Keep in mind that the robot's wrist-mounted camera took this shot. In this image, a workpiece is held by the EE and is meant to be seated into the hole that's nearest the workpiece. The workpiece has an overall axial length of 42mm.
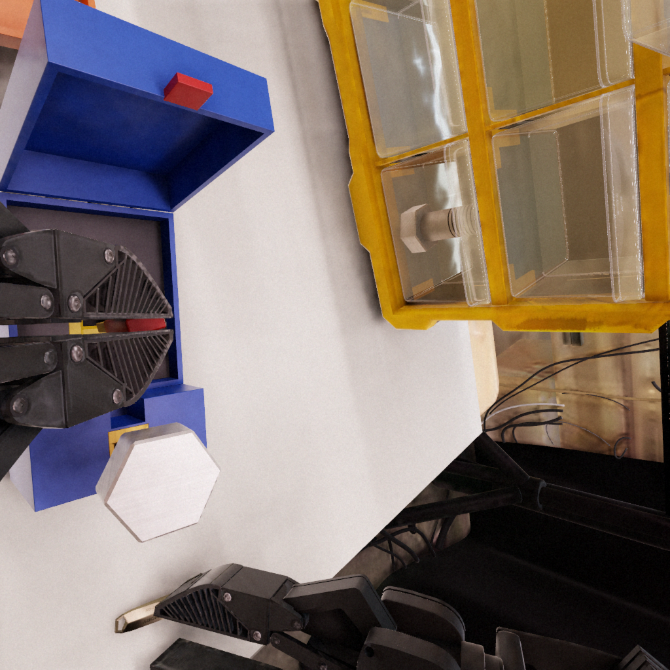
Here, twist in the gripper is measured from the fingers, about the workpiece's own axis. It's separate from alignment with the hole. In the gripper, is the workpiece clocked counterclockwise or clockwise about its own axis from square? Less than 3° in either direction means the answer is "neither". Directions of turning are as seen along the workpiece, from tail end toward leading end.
counterclockwise
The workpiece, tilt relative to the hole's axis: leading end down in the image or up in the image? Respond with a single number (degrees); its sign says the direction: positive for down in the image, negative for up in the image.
1
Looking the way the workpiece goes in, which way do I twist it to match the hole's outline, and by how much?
Clockwise, 12°
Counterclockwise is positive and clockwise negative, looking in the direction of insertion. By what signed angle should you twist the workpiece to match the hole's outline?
-12°
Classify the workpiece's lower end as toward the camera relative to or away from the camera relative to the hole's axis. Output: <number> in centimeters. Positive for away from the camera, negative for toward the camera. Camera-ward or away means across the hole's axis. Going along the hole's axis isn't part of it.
0.0
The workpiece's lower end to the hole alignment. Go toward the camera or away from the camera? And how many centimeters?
0.0 cm
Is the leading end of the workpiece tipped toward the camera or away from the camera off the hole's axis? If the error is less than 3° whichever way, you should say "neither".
neither
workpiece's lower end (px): (109, 324)
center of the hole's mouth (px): (97, 319)
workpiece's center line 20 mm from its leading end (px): (126, 324)
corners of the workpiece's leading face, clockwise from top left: (95, 323), (120, 317), (122, 326), (98, 332)
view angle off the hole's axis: 17°
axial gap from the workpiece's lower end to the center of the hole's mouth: 1.6 cm
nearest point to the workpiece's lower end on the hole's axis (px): (108, 319)
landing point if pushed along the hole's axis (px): (98, 324)
